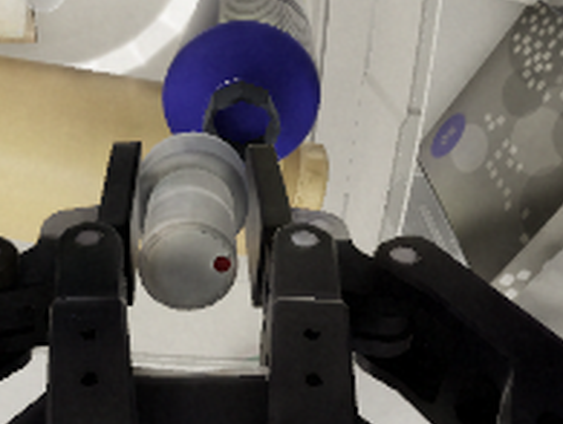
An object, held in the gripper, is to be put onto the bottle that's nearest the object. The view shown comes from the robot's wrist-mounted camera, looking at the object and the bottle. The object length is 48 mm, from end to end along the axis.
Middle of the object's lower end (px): (192, 185)
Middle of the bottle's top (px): (242, 132)
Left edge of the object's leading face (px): (136, 185)
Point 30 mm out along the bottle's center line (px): (245, 185)
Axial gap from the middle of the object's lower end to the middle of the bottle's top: 29.5 mm
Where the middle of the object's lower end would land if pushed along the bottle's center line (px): (196, 132)
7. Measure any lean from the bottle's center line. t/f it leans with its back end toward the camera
true
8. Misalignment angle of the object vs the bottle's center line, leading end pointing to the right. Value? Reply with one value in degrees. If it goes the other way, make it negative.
-4
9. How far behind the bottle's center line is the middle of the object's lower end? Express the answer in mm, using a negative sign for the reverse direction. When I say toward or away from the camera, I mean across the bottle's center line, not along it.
0.2
